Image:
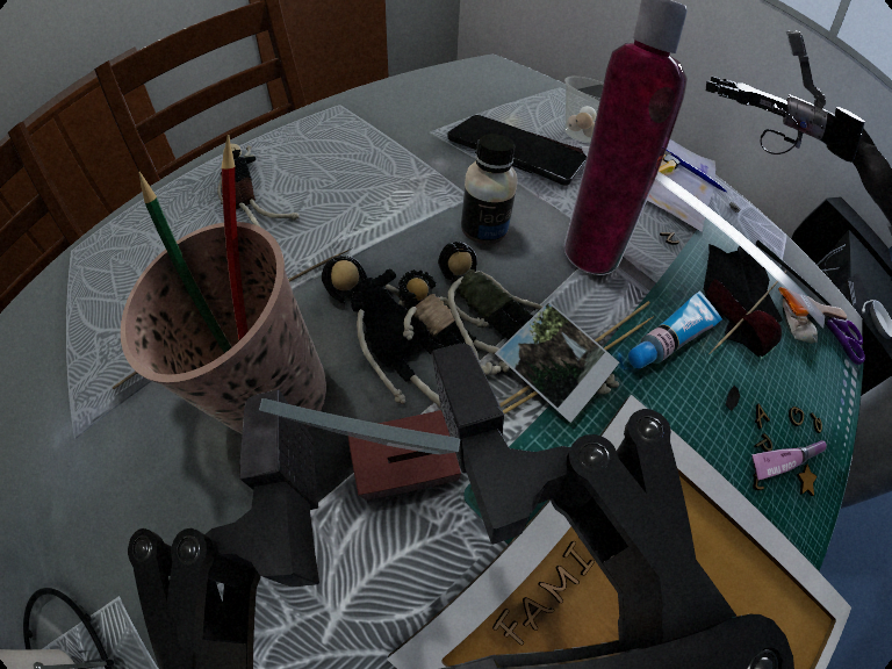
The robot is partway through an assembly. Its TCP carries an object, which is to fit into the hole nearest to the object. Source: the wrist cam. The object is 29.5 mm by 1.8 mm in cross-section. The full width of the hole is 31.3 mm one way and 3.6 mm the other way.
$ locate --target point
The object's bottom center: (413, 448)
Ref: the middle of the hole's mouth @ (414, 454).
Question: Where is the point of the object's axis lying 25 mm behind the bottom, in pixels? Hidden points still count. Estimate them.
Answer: (411, 447)
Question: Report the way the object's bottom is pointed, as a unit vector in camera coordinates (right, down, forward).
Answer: [-0.03, 0.31, 0.95]
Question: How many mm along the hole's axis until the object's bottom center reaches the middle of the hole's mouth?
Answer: Can't tell exactly from nearly end-on: about 0 to 13 mm. A side view would help.
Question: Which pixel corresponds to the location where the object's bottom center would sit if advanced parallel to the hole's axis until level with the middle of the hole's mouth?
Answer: (414, 450)
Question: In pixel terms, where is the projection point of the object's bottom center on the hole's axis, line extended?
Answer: (414, 452)
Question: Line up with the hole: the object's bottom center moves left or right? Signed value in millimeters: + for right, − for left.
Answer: 0.3
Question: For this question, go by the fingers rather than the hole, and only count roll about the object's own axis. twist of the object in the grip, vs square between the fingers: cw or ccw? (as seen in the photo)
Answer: cw
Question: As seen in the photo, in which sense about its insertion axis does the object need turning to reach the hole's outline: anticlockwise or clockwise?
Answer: anticlockwise
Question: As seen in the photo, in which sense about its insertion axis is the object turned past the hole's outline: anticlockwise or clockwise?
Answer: clockwise
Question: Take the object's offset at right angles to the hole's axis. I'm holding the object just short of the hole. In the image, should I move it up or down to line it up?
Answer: down
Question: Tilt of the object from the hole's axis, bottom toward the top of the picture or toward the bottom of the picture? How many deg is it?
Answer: Up, 13°
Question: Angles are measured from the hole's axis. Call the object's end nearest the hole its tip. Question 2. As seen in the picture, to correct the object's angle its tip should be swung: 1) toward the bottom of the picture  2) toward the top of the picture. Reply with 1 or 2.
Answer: 1
